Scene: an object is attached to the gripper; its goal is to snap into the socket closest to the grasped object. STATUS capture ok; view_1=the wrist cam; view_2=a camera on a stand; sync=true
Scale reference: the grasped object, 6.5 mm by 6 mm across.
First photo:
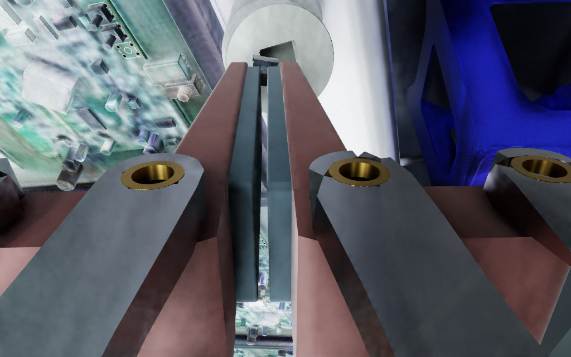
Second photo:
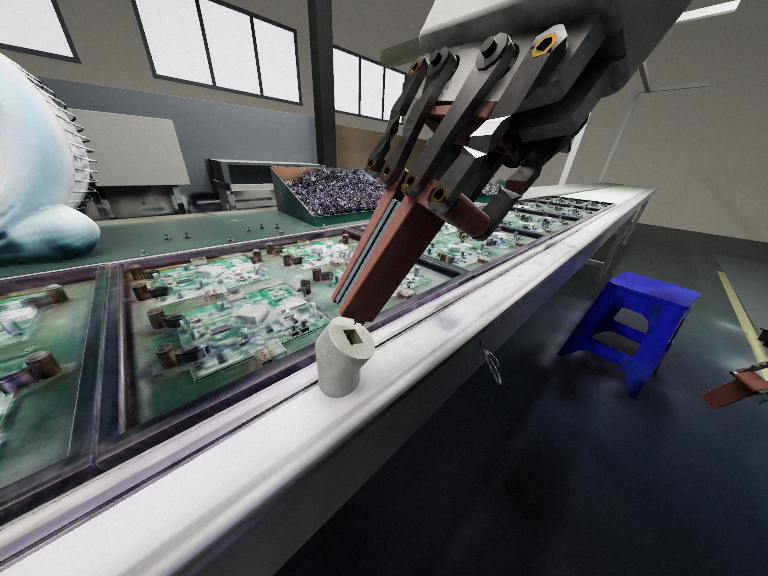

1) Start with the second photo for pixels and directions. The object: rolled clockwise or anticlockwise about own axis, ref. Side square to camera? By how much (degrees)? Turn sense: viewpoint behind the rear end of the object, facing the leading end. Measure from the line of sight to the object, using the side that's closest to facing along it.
Can't tell exactly from this view: probably between 14° anticlockwise and 47° anticlockwise. A closer look or another angle would help.
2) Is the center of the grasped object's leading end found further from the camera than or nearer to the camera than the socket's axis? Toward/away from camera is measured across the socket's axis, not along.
further
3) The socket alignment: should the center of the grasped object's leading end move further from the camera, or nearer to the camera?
nearer
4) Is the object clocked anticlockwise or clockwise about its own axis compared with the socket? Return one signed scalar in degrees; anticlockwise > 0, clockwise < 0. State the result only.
-23
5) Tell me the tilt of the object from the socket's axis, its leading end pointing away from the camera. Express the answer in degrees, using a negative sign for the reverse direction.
-3
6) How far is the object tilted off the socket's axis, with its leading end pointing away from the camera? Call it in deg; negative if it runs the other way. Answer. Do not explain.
-3
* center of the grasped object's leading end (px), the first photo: (264, 66)
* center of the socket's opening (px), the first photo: (281, 62)
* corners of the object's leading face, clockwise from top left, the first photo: (253, 54), (278, 58), (275, 78), (250, 74)
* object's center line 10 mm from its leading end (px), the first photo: (264, 79)
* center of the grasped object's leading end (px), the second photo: (356, 322)
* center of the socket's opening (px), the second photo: (353, 336)
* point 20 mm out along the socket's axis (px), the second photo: (373, 312)
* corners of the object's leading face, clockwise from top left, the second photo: (351, 317), (359, 319), (362, 326), (353, 324)
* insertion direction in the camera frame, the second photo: [-0.58, 0.71, 0.40]
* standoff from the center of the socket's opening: 6.2 mm
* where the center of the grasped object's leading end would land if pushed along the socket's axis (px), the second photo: (351, 328)
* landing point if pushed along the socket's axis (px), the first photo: (261, 61)
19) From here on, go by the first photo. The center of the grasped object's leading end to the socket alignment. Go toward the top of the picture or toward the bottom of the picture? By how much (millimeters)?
down, 0.5 mm
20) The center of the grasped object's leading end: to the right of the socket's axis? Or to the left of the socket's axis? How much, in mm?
left, 5.6 mm
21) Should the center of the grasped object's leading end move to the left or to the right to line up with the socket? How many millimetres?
right, 5.6 mm
